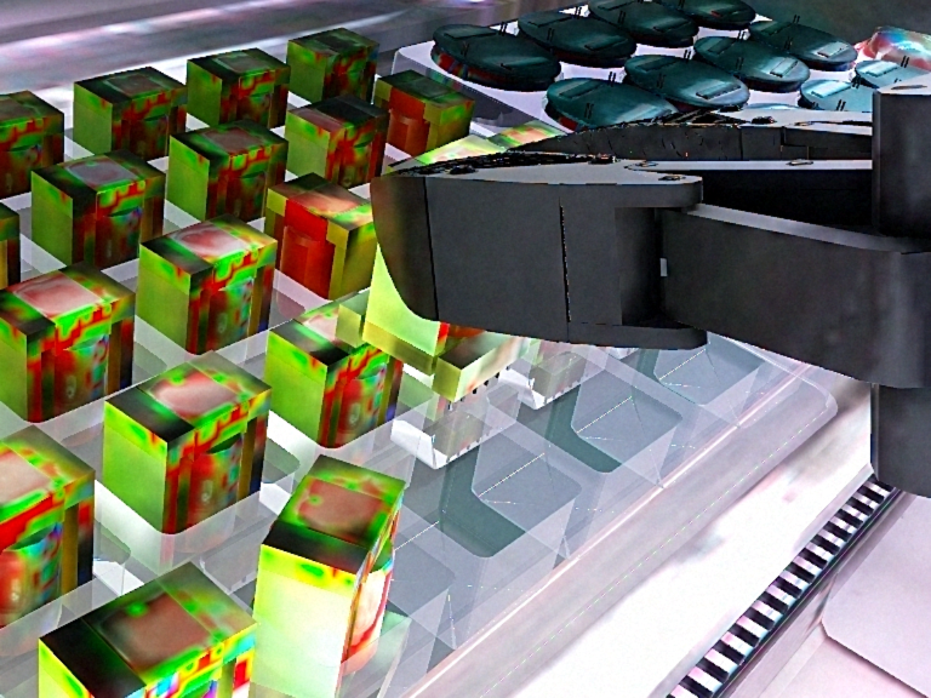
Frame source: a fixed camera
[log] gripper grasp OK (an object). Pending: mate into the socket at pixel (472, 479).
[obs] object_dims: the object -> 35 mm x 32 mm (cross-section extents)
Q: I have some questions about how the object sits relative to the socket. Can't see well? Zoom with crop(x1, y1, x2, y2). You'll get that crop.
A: crop(190, 180, 660, 650)
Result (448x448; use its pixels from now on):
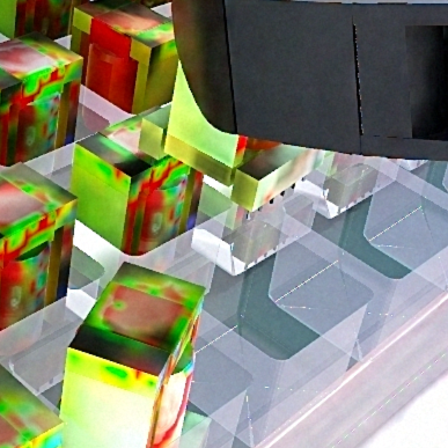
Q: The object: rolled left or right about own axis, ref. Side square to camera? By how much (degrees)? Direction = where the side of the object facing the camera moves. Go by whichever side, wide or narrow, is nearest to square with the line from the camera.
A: left, 30 degrees
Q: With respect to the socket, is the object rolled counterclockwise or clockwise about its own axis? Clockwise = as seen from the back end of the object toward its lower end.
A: counterclockwise
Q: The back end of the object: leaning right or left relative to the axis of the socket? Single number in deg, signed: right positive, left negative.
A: 0
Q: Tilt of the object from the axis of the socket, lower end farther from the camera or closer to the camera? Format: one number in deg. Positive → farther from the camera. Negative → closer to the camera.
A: 0
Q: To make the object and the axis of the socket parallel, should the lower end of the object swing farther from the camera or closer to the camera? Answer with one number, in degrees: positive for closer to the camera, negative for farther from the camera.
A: 0
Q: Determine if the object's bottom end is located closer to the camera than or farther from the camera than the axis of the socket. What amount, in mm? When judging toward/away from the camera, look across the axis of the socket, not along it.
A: farther, 15.0 mm
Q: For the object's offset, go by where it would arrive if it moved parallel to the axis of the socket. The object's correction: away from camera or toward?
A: Toward the camera.
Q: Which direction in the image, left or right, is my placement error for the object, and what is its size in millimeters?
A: Left, 16.2 mm
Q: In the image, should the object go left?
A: No
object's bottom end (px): (228, 172)
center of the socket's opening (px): (269, 285)
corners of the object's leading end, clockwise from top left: (149, 164), (210, 130), (305, 180), (248, 220)
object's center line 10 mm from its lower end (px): (235, 139)
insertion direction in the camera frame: [-0.18, 0.83, 0.53]
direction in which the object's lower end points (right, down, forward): [-0.18, 0.83, 0.53]
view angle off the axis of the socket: 52 degrees
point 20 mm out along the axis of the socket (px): (284, 221)
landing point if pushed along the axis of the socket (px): (215, 237)
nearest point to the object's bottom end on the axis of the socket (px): (284, 219)
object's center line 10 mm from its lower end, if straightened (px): (234, 139)
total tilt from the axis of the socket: 0 degrees
